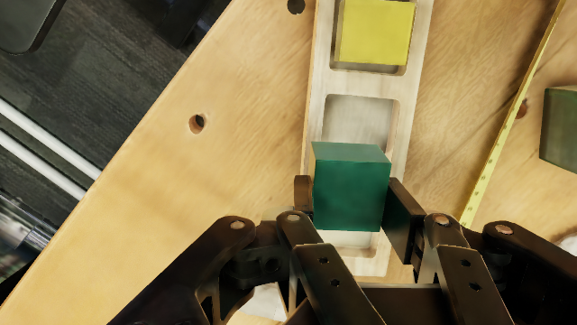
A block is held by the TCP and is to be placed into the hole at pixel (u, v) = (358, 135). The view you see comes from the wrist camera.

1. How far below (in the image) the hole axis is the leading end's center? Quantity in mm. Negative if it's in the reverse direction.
+17
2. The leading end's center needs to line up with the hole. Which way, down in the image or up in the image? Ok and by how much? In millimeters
up, 17 mm
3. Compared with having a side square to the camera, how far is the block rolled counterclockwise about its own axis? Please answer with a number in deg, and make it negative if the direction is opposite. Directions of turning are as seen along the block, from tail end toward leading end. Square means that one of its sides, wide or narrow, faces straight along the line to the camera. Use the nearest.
-26
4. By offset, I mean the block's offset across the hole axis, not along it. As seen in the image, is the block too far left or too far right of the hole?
Too far left
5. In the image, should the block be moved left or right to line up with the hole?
Right
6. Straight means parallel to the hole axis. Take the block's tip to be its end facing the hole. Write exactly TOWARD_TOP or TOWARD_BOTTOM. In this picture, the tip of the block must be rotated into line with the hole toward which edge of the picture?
TOWARD_BOTTOM
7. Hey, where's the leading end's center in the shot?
[340, 175]
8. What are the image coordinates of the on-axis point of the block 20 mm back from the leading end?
[347, 194]
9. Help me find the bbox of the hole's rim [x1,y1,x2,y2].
[317, 93, 401, 174]
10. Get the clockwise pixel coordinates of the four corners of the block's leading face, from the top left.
[310, 140], [378, 143], [367, 206], [305, 204]
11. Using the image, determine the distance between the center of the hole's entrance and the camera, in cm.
19.2 cm
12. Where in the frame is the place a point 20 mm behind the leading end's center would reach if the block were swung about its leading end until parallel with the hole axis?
[346, 189]
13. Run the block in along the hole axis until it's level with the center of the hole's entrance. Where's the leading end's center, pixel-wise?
[336, 166]
